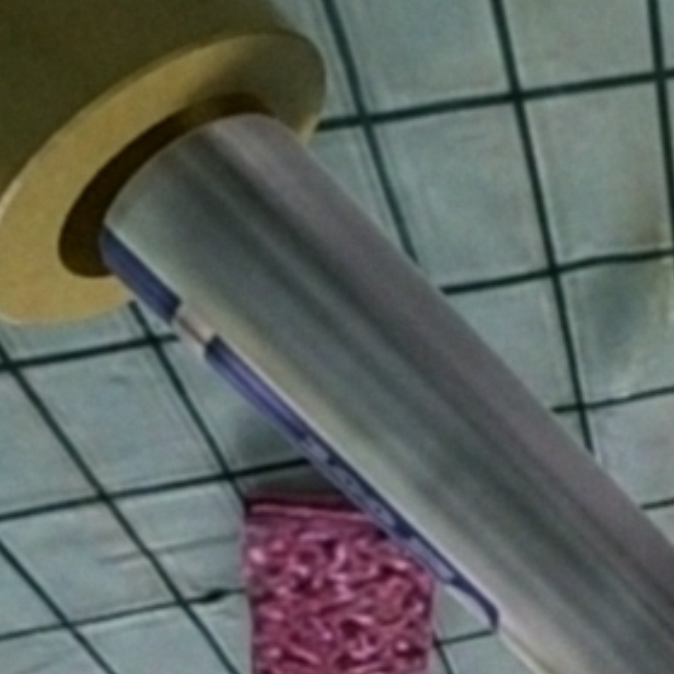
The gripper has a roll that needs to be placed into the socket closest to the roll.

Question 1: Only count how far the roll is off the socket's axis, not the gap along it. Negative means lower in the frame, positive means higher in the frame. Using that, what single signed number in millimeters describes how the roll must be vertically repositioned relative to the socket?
-2 mm

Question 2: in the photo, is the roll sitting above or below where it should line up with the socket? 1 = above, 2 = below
1
